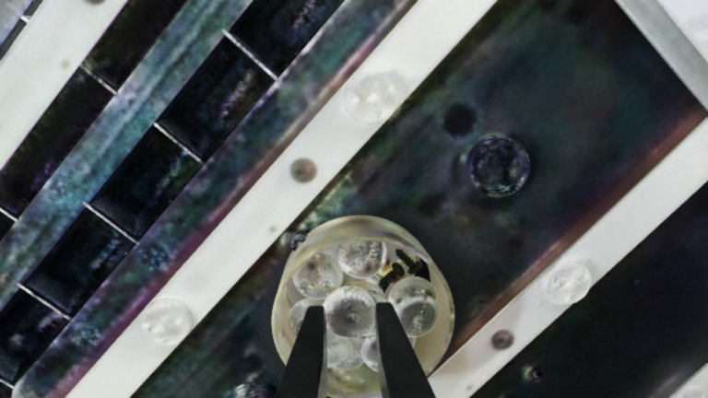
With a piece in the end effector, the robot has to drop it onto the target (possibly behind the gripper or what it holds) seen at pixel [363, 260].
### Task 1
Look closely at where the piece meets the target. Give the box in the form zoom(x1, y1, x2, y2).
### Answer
zoom(300, 180, 470, 350)
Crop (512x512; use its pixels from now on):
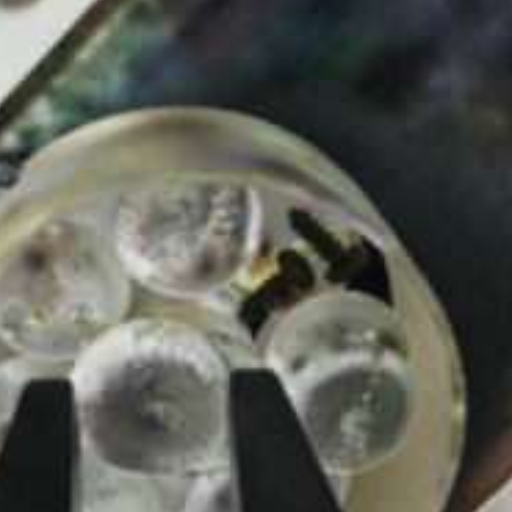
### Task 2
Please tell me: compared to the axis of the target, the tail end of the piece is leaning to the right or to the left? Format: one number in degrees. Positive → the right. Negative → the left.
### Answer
-0.4
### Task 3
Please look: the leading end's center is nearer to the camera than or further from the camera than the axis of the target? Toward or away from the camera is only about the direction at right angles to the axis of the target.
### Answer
further
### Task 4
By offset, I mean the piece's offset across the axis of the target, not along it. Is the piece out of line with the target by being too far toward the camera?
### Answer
No
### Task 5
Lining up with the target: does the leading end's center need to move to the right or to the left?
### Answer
right
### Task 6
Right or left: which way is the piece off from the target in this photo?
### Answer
It's off to the left.
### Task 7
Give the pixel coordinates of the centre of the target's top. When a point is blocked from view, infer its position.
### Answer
(190, 241)
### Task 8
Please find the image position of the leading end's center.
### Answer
(151, 393)
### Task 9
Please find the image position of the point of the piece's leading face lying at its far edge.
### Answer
(162, 469)
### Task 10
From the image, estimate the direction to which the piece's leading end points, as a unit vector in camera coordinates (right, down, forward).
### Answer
[-0.04, -0.28, 0.96]
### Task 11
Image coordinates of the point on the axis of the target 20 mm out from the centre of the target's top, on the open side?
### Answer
(206, 333)
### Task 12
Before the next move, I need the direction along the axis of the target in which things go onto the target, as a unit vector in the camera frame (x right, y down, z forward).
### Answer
[-0.05, -0.29, 0.95]
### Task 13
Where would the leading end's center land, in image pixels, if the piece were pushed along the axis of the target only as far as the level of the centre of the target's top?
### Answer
(143, 304)
